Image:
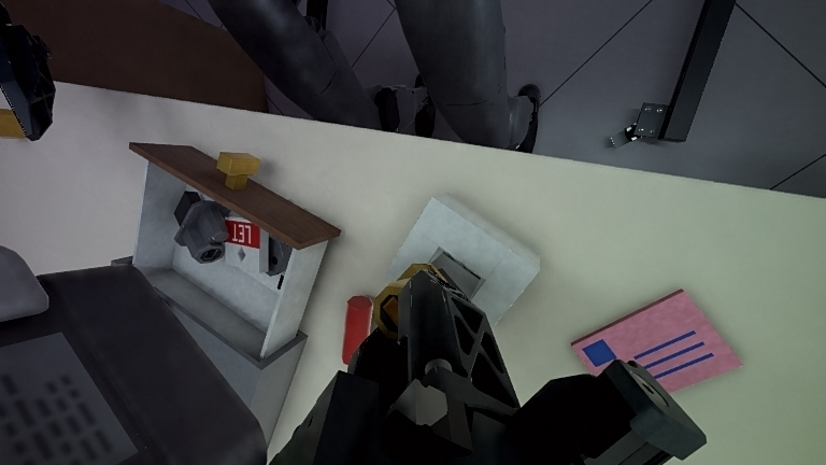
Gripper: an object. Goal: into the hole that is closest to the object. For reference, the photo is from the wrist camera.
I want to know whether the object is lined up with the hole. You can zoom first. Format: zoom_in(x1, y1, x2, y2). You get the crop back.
zoom_in(370, 200, 560, 390)
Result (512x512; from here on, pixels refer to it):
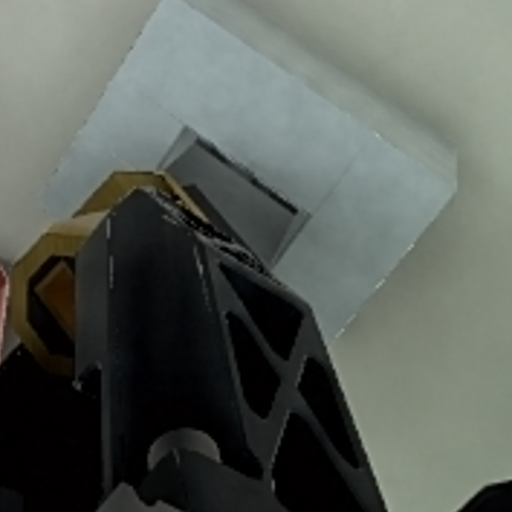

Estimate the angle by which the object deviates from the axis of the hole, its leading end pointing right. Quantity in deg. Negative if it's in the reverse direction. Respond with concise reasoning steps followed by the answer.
Leading end at (219, 246)
50 mm back along its center line: (93, 296)
If it were straight, that would be at (137, 366)
The difference has a component of 47.9 px left
At about 6.52 px/mm, that's 47.9 / 6.52 = 7.3 mm
Its tail end leans asin(7.3 / 50) = 8° that way, so its leading end points right
Final answer: 8

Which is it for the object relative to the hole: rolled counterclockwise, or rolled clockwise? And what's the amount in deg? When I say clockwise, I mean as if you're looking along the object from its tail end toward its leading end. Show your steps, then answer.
Across its leading end, its midline runs from (177, 196) to (264, 299)
Matched to the hole, that would run from (171, 204) to (270, 292)
So it's rolled about 9° clockwise
Final answer: Clockwise, 9°

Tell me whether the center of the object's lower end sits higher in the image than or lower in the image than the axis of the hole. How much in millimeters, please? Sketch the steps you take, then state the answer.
Leading end at (219, 246), hole at (227, 197)
Gap along the axis ≈ 5.9 mm
Pushed straight in, it lands at (226, 236)
Its miss has a component of 39.1 px down in the image
Scale that way ≈ 4.75 px/mm
Offset = 39.1 / 4.75 = 8.2 mm
Final answer: Lower, 8.2 mm

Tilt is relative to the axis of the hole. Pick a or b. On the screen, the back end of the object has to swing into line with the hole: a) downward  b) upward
a

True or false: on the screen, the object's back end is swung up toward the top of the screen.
True
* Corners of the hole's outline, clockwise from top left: (185, 126), (310, 216), (270, 269), (149, 180)
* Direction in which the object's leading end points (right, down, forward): [0.47, 0.01, 0.88]
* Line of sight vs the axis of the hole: 22°
